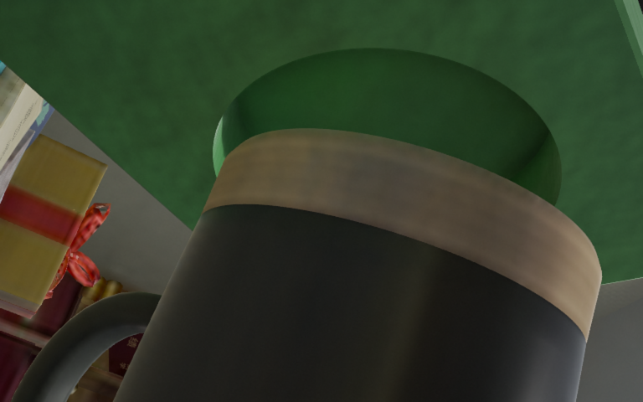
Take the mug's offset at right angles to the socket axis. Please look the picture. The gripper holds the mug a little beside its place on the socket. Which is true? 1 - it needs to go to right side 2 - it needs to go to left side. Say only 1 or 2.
2
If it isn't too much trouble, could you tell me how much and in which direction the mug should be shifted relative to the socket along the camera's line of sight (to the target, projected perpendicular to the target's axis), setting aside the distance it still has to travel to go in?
12 mm away from the camera
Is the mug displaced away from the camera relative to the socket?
No
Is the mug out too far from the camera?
No
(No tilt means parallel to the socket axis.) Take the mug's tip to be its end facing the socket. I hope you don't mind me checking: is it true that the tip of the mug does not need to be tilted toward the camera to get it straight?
Yes
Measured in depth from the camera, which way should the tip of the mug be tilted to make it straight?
Away from the camera
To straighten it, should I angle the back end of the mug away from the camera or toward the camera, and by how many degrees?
Toward the camera, 18.2 degrees
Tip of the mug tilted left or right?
Right
